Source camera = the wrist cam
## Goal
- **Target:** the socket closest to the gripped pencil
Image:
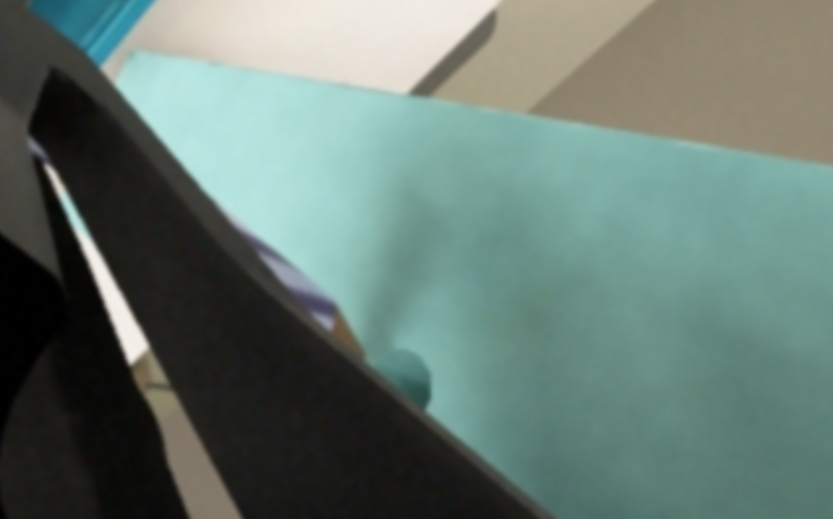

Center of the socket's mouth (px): (397, 389)
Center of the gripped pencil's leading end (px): (354, 359)
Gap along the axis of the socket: 2.9 mm
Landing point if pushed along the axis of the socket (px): (373, 367)
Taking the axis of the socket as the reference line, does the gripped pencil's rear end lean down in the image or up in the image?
Up
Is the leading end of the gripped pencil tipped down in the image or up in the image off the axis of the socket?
Down
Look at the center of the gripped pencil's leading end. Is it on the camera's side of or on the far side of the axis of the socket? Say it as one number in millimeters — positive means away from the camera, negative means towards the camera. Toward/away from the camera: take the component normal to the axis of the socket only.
4.3
